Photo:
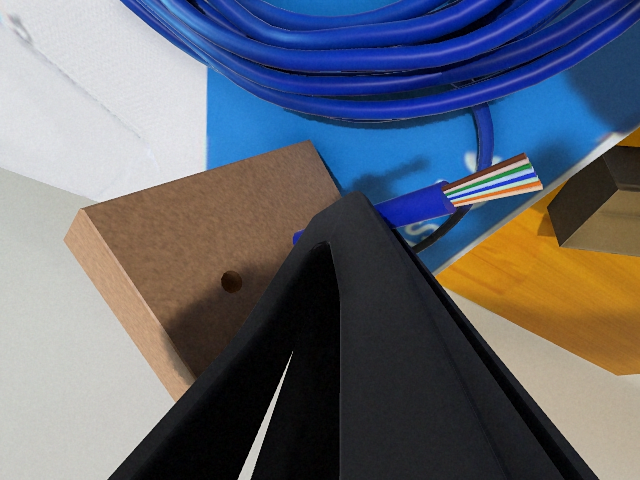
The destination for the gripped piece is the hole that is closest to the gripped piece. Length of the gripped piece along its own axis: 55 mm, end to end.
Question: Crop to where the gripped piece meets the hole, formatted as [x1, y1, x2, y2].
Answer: [190, 190, 340, 340]
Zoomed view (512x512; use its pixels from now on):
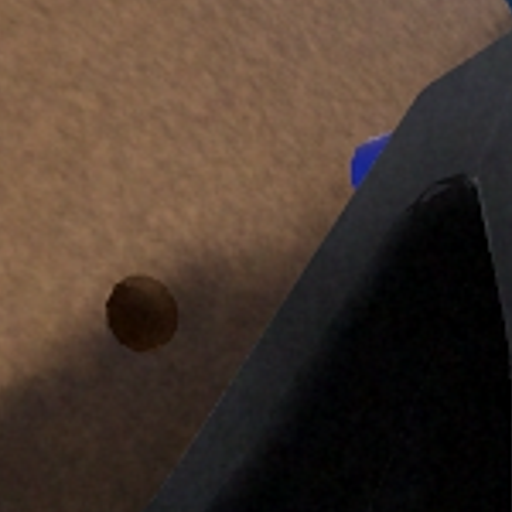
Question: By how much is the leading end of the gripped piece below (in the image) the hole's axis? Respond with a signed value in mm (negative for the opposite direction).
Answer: -2.7
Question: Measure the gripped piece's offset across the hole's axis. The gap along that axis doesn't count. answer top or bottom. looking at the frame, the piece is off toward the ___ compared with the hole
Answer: top
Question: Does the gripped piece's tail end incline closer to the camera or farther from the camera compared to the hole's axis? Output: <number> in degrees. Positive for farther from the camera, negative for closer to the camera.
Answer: -6
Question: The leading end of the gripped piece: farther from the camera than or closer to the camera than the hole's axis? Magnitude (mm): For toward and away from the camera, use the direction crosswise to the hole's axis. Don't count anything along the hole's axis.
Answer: 3.1 mm farther
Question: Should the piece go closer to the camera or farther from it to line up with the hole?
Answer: Closer
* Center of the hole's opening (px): (143, 313)
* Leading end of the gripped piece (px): (380, 175)
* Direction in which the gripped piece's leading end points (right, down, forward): [-0.66, 0.19, 0.72]
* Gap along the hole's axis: 34.5 mm
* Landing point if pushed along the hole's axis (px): (157, 278)
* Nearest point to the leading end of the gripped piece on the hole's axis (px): (368, 217)
